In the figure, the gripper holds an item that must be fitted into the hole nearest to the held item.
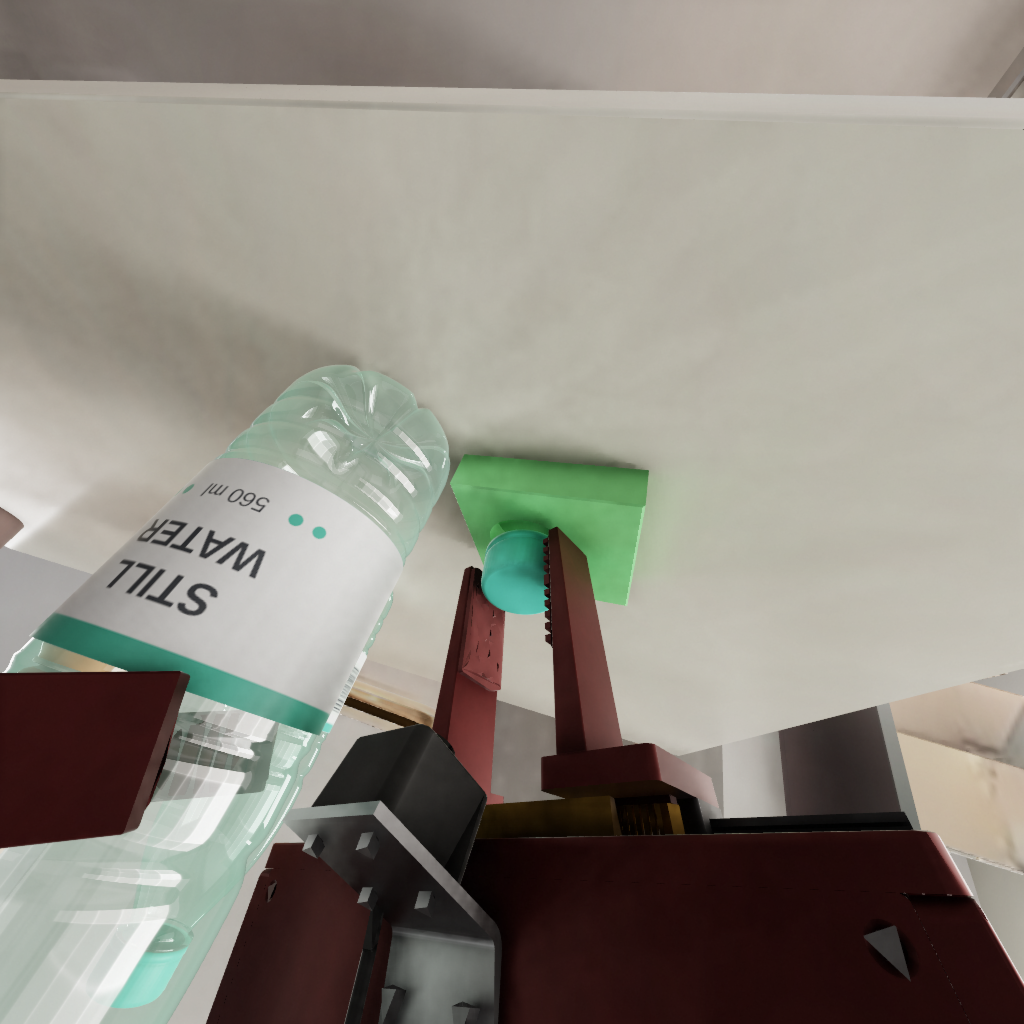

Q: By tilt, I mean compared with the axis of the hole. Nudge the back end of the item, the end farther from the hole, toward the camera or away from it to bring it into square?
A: Away from it
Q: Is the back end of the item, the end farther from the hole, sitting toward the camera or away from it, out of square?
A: Toward the camera
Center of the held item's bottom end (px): (524, 558)
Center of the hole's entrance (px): (528, 544)
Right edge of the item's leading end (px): (563, 566)
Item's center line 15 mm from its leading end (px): (522, 587)
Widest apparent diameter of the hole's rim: 81 px
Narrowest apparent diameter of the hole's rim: 42 px
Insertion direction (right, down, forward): [0.27, -0.78, 0.57]
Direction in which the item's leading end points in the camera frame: [0.10, -0.64, 0.76]
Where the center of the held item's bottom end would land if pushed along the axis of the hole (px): (529, 545)
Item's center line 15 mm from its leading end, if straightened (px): (515, 590)
